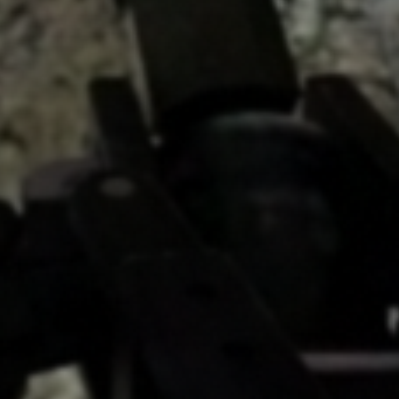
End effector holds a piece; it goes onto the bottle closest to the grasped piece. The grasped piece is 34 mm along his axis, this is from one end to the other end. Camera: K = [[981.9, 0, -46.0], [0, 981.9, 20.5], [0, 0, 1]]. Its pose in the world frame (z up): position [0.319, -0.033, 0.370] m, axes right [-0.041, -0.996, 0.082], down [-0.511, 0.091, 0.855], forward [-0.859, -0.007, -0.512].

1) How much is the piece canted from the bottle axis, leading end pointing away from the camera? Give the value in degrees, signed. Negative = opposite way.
13
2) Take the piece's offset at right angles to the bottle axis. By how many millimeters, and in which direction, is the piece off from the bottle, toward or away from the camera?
3 mm toward the camera
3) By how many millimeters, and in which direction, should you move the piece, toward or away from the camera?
3 mm away from the camera
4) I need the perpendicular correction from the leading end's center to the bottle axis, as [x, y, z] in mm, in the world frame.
[-2.5, -0.8, 0.0]
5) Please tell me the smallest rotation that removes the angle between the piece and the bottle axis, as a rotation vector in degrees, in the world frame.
[5, -12, 0]
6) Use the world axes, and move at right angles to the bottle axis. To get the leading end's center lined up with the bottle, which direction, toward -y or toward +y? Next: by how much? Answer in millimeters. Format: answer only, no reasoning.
-y, 1 mm
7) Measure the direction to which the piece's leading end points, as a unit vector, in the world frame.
[-0.21, -0.08, -0.98]
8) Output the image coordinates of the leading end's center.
(237,172)
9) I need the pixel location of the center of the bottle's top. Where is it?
(223,115)
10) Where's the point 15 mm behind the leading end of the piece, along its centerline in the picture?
(256,259)
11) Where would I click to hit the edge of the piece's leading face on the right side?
(341,154)
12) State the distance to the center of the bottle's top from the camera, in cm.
16.7 cm
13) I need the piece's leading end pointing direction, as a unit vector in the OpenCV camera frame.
[0.01, -0.74, 0.68]
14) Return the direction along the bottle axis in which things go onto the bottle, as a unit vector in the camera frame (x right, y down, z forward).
[-0.08, -0.85, 0.51]
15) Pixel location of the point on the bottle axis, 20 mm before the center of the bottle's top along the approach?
(252,233)
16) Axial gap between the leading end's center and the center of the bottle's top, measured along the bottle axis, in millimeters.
11 mm
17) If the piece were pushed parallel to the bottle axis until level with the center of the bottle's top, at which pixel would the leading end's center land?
(221,109)
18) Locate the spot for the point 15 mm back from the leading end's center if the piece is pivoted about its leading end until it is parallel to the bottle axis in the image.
(260,267)
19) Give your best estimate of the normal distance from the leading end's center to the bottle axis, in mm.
3 mm
